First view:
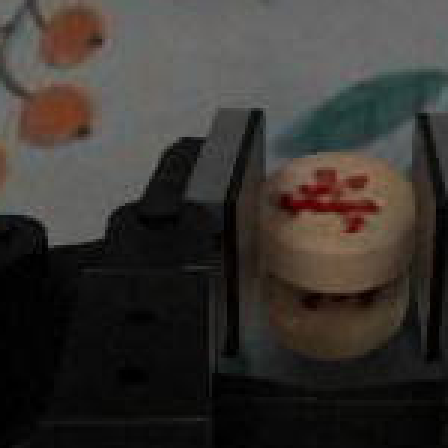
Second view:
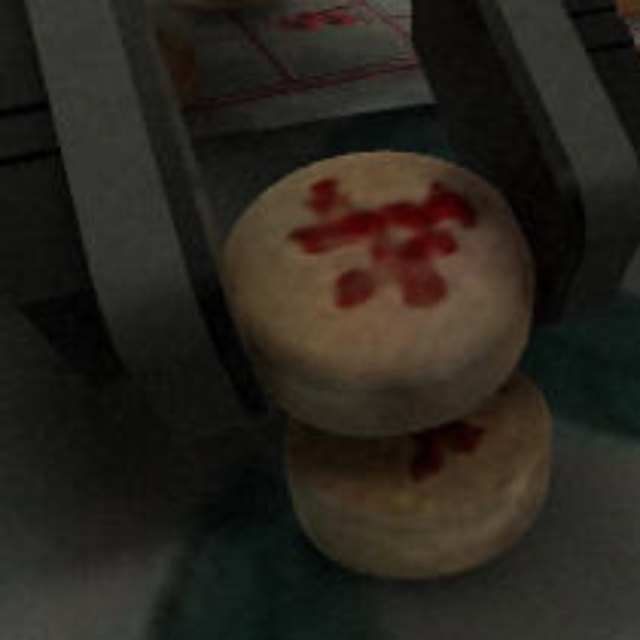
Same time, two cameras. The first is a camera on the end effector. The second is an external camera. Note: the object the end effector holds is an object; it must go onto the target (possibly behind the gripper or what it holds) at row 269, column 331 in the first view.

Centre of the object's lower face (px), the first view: [336, 245]
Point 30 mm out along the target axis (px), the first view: [311, 152]
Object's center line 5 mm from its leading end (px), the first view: [337, 219]
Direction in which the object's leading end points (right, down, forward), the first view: [0.01, 0.83, 0.56]
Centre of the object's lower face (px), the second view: [390, 320]
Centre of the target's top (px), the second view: [421, 414]
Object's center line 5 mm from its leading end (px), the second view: [385, 284]
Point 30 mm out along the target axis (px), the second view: [405, 114]
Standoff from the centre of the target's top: 10.0 mm
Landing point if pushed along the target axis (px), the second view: [396, 405]
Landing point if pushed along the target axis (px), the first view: [342, 280]
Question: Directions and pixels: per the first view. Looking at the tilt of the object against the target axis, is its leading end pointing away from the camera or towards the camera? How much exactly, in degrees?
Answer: 15.4 degrees towards
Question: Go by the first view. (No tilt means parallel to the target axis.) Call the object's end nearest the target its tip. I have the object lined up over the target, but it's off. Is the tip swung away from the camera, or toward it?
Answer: Toward the camera.
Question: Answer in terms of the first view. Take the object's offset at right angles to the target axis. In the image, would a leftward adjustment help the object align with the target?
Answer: Yes
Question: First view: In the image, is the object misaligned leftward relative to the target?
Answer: No
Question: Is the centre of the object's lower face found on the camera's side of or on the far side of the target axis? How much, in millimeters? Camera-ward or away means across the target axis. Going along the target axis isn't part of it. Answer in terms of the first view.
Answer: 2.3 mm to the camera's side
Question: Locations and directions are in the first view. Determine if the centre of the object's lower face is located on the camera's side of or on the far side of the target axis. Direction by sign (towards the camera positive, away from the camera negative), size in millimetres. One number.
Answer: 2.3
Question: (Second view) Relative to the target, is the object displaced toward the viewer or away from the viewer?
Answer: Away from the viewer
